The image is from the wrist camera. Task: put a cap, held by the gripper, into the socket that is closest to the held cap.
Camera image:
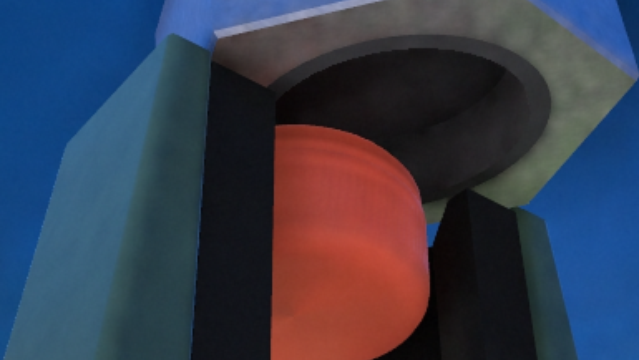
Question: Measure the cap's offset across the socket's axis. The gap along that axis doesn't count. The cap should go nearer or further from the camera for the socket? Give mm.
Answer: Nearer, 5.4 mm.
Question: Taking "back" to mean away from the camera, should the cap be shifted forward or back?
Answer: forward
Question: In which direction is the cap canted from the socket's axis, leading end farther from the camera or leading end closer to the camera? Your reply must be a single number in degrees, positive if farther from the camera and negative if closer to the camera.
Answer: 8
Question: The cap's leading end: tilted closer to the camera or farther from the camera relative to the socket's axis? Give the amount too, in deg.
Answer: 8° farther
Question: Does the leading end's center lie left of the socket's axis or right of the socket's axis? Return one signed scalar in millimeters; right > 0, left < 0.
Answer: -11.6
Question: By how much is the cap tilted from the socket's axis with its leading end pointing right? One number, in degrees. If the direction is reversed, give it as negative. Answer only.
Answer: 6
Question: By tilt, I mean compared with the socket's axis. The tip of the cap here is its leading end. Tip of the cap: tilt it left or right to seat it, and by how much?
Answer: Left by 6°
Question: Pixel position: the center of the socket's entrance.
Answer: (393, 132)
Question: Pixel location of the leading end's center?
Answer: (297, 201)
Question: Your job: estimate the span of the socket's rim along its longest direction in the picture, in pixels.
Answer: 276
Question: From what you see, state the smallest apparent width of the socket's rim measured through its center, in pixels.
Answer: 147
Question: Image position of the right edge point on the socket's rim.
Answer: (530, 113)
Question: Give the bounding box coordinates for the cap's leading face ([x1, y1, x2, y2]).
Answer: [173, 119, 420, 270]
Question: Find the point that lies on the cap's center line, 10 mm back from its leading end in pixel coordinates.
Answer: (295, 276)
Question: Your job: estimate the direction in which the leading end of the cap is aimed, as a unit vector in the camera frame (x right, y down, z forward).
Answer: [0.02, -0.77, 0.64]
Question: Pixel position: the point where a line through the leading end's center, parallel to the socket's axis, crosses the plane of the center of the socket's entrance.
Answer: (293, 172)
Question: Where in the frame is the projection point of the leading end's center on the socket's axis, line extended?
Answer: (398, 161)
